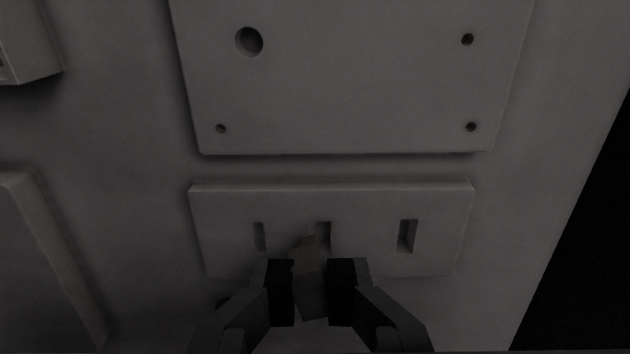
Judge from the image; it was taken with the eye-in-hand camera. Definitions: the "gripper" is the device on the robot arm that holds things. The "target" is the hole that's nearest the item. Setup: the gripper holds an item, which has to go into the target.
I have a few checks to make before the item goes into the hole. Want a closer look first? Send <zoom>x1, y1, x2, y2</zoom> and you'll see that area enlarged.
<zoom>260, 190, 390, 320</zoom>
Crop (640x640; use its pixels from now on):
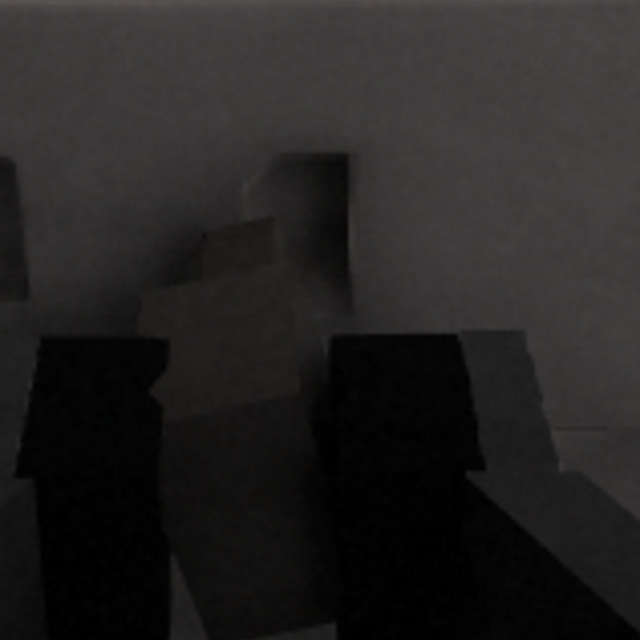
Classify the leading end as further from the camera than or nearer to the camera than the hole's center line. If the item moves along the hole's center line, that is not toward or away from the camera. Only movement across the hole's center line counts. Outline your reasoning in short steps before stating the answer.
Leading end at [254, 304], hole at [299, 237]
Gap along the axis ≈ 7.1 mm
Pushed straight in, it lands at [254, 250]
Its miss has a component of 12.9 px further from the camera
Scale that way ≈ 8.66 px/mm
Offset = 12.9 / 8.66 = 1.5 mm
Answer: further
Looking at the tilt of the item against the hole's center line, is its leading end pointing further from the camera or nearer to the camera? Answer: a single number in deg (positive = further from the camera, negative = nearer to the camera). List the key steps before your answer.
If it were straight, the item would be seen about 43° from end-on
It's seen about 36° from end-on
Its back end leans 43 - 36 = 7° nearer to the camera, so its leading end points further from the camera
Answer: 7
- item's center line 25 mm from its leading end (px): [253, 516]
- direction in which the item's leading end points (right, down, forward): [-0.01, -0.40, 0.92]
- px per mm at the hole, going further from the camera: 8.7
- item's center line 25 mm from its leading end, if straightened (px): [250, 544]
